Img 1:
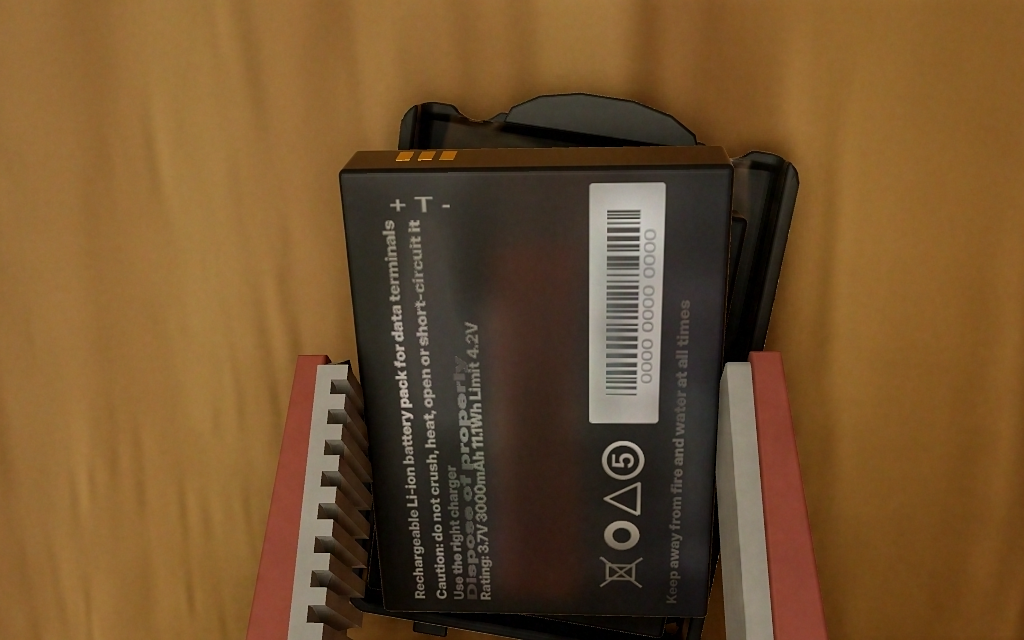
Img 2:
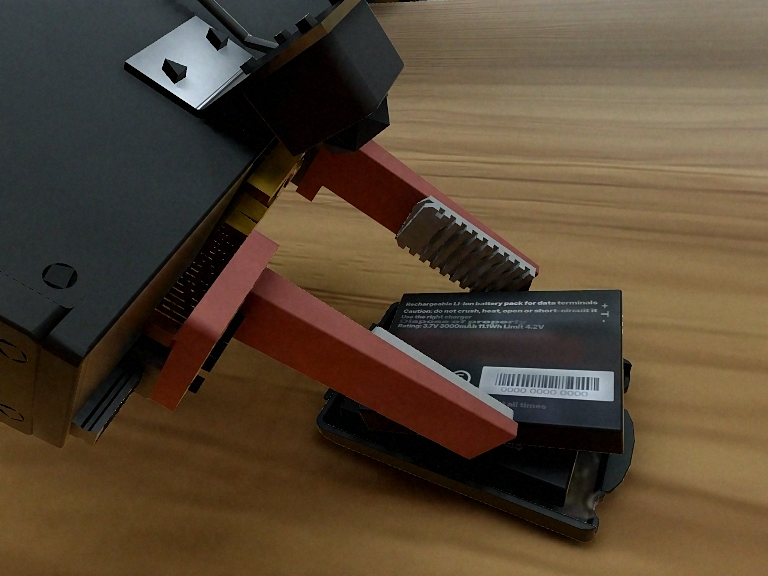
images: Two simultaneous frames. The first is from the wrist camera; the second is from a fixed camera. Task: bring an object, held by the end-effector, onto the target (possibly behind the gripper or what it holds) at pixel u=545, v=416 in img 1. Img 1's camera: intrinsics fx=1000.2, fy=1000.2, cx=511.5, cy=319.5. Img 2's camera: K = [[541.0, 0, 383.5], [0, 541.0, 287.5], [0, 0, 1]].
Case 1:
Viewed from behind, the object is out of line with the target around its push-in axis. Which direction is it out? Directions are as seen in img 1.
Counterclockwise

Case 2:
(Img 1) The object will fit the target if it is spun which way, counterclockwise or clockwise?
clockwise

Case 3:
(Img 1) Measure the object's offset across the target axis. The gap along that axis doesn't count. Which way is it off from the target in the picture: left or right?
Left

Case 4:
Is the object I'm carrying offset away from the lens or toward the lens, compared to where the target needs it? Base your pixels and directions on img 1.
It's offset toward the lens.

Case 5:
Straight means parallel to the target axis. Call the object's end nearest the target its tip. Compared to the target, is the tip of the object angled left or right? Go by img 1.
Left.

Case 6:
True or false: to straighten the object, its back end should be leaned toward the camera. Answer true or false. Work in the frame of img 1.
true

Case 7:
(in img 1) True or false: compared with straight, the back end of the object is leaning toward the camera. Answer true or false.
false

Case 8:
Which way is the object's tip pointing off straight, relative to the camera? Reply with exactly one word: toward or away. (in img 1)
toward
